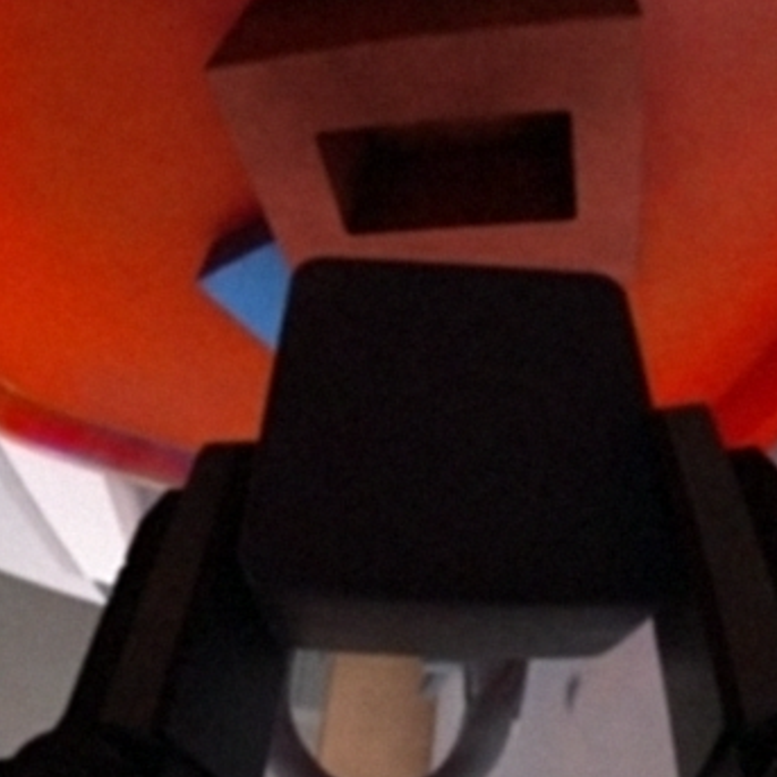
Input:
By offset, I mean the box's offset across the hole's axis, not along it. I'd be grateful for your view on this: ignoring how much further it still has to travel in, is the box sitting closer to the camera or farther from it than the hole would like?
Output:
closer
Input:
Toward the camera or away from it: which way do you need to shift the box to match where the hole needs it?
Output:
Away
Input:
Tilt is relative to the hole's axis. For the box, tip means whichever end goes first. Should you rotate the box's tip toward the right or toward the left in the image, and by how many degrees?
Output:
Toward the right, 5°
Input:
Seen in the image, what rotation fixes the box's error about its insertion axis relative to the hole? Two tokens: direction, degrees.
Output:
anticlockwise 15
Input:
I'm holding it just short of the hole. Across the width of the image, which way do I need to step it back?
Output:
To the left.
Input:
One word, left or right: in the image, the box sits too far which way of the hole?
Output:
right
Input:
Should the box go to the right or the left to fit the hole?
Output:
It should go to the left.
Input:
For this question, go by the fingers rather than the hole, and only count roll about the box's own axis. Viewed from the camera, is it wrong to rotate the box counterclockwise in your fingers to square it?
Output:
No
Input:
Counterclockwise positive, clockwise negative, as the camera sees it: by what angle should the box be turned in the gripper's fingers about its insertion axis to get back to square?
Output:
14°
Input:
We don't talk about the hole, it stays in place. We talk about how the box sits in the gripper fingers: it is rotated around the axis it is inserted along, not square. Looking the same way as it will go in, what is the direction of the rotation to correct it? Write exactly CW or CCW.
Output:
CCW
